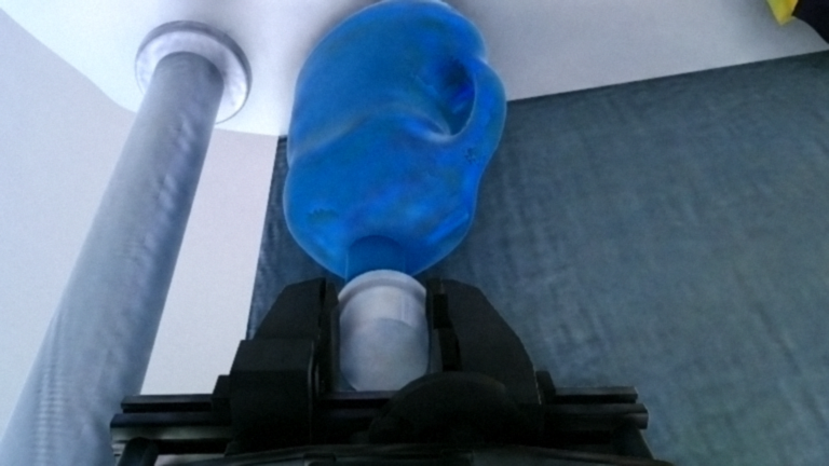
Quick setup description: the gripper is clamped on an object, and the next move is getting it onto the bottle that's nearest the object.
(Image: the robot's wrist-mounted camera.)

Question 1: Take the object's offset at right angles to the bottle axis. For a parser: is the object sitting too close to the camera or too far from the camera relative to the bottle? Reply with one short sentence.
It is too far from the camera.
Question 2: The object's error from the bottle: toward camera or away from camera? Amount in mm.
Away from camera, 1.5 mm.
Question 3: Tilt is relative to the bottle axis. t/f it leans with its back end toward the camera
true
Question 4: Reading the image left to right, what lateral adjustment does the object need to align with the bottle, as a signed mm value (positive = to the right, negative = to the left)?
-2.4 mm
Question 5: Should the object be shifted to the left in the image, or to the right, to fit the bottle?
It should be shifted to the left.
